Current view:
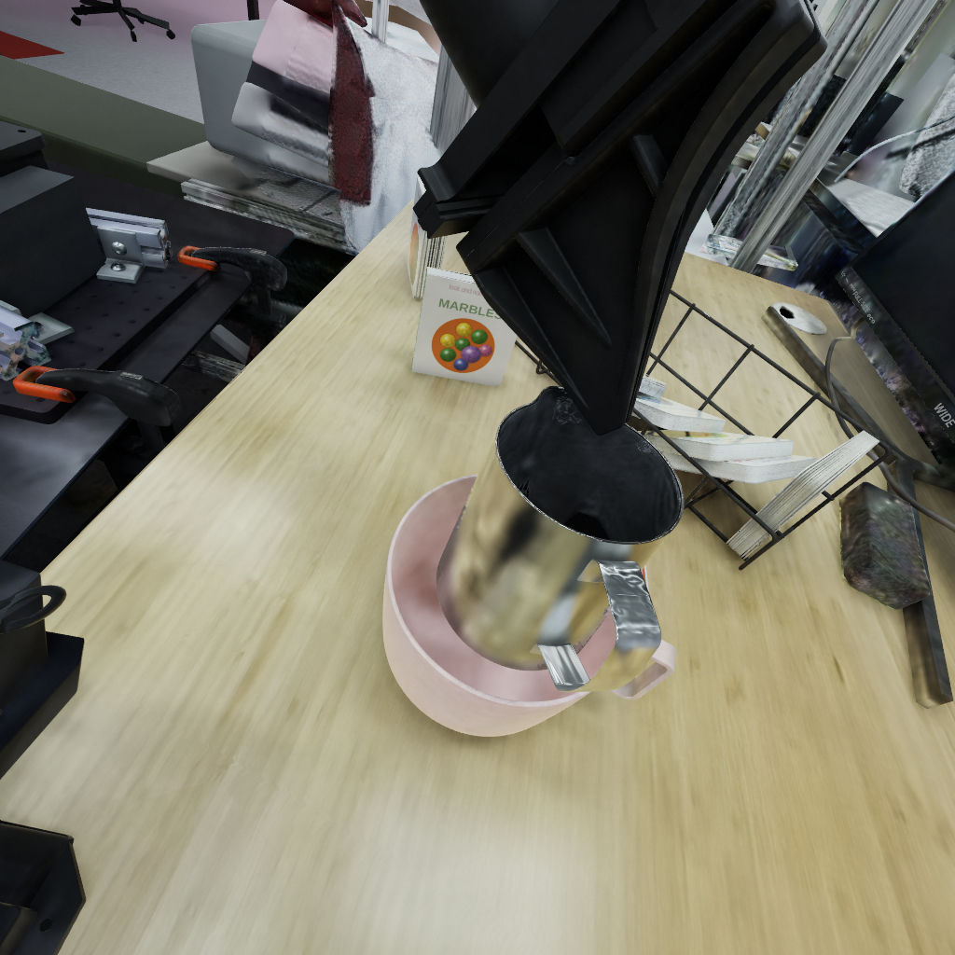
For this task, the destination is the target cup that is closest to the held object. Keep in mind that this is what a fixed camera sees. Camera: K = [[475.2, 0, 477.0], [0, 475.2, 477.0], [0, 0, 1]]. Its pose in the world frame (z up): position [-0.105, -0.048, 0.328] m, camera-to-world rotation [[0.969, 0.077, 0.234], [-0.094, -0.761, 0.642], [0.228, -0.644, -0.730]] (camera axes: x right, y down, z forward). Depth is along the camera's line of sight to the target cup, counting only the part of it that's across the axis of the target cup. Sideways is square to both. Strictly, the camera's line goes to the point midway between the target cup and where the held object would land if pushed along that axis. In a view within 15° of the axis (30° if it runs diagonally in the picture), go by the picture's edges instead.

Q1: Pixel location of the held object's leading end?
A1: (515, 590)
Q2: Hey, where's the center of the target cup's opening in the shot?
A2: (516, 569)
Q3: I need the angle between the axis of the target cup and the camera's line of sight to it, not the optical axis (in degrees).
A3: 35
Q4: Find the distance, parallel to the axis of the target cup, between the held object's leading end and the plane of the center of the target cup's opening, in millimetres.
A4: 5.5 mm
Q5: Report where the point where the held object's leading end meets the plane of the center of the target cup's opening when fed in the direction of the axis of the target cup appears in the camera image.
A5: (512, 596)
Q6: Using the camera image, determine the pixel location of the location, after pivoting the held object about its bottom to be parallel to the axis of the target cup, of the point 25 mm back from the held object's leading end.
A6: (532, 563)
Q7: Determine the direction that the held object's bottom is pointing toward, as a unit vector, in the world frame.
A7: [-0.03, -0.05, -1.00]
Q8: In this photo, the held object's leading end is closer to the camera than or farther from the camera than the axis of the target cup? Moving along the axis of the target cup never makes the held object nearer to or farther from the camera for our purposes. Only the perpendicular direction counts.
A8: closer
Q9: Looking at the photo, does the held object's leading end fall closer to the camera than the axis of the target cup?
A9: yes
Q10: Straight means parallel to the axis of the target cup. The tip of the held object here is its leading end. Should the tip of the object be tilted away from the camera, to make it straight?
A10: Yes
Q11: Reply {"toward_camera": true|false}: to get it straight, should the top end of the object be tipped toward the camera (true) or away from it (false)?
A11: {"toward_camera": true}
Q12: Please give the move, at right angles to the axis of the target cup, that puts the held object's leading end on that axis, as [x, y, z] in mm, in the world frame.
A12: [4.0, 14.3, 0.0]
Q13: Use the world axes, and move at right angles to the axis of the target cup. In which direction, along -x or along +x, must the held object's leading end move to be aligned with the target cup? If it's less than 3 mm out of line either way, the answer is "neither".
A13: +x
